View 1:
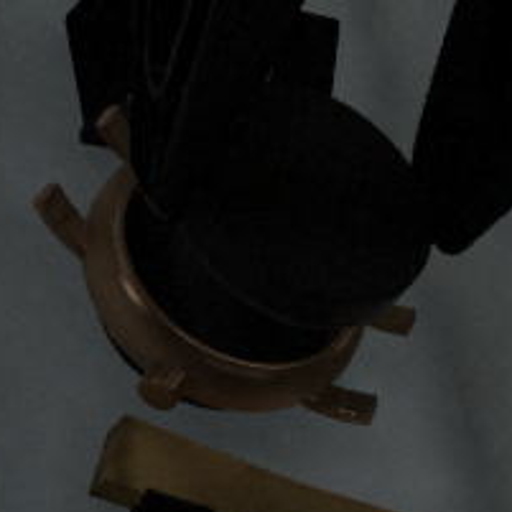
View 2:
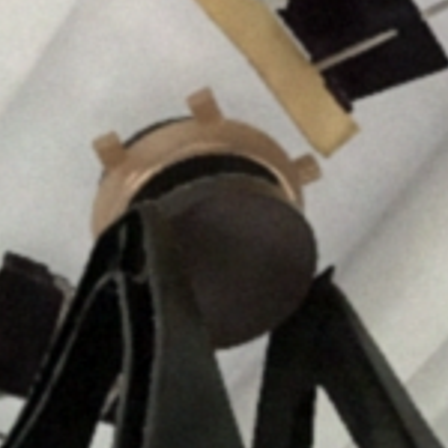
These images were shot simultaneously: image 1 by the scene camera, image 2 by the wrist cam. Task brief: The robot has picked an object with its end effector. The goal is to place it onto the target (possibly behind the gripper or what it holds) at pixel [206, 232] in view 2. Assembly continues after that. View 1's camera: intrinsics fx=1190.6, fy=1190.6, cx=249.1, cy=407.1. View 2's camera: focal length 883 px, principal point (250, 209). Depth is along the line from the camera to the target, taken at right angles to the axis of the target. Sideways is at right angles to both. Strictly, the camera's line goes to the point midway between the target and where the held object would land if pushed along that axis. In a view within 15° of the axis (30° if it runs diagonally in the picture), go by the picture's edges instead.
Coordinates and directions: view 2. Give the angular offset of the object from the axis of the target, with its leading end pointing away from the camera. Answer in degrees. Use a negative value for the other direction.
-1
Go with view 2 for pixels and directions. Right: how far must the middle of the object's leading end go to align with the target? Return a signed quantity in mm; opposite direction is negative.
0
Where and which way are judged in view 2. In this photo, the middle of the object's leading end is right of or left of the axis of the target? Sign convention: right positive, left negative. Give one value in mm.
0
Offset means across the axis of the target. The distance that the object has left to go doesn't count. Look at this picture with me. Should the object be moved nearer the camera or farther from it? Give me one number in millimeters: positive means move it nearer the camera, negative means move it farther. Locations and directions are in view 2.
-2 mm
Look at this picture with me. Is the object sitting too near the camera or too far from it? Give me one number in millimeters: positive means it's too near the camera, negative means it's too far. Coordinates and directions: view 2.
+2 mm
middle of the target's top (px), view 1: (243, 253)
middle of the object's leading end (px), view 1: (291, 218)
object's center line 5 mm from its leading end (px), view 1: (308, 195)
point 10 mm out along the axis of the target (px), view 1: (276, 209)
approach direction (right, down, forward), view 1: [-0.42, 0.46, 0.78]
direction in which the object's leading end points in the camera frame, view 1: [-0.41, 0.47, 0.78]
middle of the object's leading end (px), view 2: (215, 254)
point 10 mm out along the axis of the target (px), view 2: (221, 263)
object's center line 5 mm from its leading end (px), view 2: (223, 271)
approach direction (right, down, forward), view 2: [-0.30, -0.53, 0.79]
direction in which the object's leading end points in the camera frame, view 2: [-0.30, -0.54, 0.79]
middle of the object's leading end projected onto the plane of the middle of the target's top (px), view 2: (201, 224)
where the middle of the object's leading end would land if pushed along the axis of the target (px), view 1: (258, 261)
